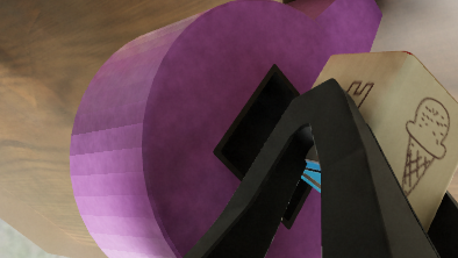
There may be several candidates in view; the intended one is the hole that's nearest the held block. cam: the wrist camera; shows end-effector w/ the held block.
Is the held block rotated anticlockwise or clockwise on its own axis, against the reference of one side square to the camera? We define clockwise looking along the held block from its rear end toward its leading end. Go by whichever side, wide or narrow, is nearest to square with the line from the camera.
Clockwise

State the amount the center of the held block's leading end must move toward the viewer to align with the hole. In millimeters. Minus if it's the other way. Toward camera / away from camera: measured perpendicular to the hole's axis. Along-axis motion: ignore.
-1

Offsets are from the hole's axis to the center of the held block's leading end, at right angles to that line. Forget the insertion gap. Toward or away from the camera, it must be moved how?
Away from the camera

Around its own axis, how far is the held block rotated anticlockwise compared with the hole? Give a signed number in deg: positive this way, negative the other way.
8

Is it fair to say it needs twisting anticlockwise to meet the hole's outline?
No

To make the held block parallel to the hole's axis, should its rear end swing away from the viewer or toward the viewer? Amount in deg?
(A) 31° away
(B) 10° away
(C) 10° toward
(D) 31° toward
B

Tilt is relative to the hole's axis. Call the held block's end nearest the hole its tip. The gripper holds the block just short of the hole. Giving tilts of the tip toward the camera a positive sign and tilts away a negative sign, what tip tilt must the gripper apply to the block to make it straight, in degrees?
+10°

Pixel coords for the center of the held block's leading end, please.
(337, 134)

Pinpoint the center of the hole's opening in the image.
(281, 145)

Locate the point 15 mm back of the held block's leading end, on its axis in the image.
(375, 139)

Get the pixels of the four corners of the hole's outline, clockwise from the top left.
(275, 71), (332, 140), (288, 221), (220, 151)

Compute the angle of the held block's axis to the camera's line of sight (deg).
38

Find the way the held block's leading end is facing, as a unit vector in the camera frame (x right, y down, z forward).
[-0.60, -0.01, 0.80]

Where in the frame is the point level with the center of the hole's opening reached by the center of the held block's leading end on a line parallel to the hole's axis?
(277, 141)

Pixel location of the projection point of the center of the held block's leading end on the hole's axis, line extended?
(341, 139)
